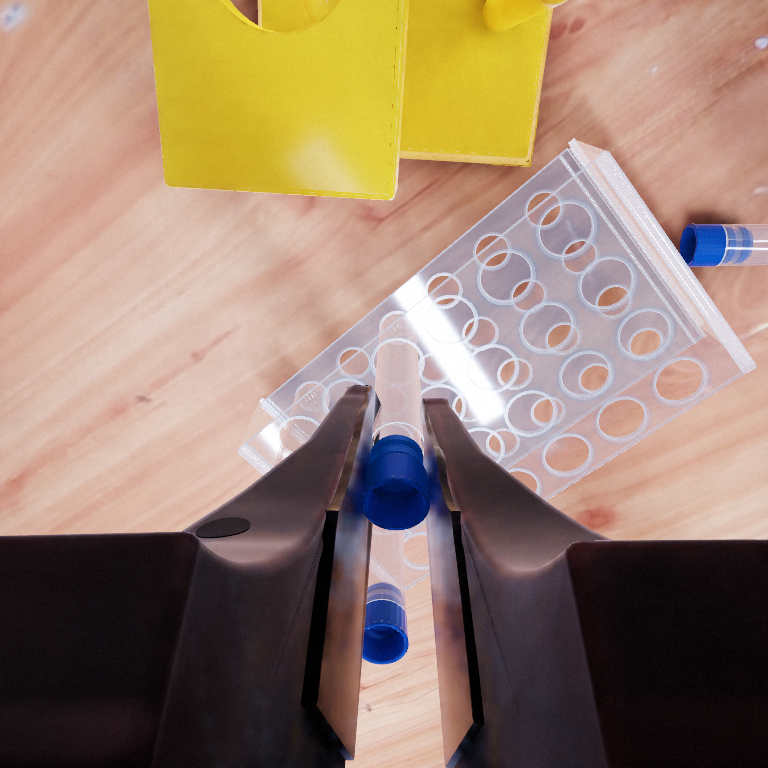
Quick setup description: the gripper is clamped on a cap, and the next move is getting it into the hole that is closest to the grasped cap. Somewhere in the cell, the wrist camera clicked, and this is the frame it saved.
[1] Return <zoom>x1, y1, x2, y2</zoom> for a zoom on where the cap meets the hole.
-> <zoom>300, 390, 440, 530</zoom>
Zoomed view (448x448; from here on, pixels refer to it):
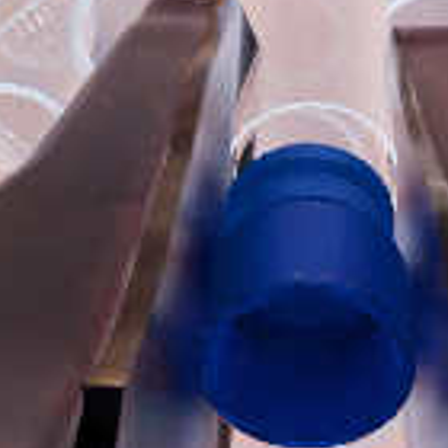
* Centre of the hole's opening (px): (311, 180)
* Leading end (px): (309, 199)
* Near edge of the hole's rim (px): (312, 106)
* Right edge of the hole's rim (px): (396, 182)
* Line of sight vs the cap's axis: 36°
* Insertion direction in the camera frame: [0.03, -0.44, 0.90]
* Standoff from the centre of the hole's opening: 3.3 mm
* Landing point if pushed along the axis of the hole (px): (309, 173)
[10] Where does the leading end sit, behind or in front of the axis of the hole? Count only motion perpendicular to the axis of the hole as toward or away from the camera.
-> In front
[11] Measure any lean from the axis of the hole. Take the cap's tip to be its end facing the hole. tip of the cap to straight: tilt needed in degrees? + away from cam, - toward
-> +4°
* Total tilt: 4°
